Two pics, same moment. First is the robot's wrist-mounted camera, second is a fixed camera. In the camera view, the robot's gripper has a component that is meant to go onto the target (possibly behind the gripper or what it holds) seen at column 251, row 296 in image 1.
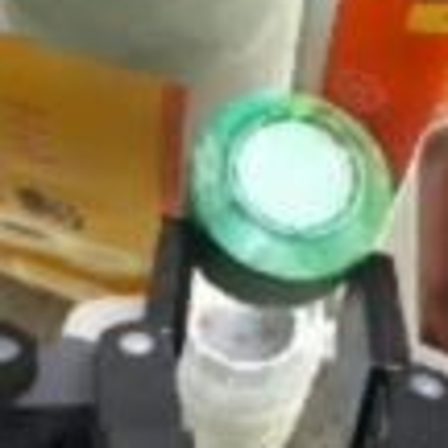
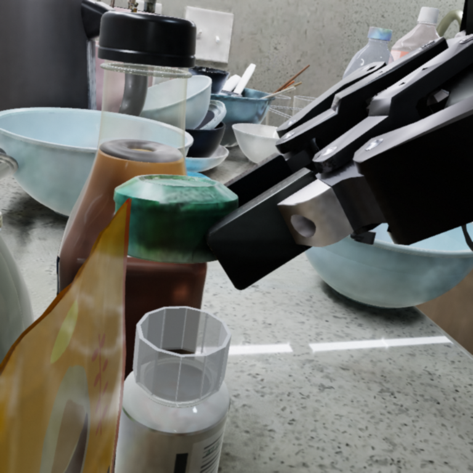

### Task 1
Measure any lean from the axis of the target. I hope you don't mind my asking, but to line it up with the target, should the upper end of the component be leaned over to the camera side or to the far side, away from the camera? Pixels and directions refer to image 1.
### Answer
Camera side
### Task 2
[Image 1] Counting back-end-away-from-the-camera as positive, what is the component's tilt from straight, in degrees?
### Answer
3 degrees
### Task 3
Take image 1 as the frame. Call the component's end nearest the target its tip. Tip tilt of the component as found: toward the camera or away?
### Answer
As found, the tip is tilted 3° toward the camera.
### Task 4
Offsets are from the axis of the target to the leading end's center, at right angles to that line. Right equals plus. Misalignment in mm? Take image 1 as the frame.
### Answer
2.0 mm
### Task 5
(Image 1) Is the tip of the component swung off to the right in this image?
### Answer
No.
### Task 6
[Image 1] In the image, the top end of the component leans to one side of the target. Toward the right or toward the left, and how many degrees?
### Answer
Toward the right, 8°
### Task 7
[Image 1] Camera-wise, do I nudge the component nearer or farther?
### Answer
nearer
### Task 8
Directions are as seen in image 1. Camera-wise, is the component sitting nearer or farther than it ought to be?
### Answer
farther
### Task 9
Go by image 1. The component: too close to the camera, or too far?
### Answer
Too far
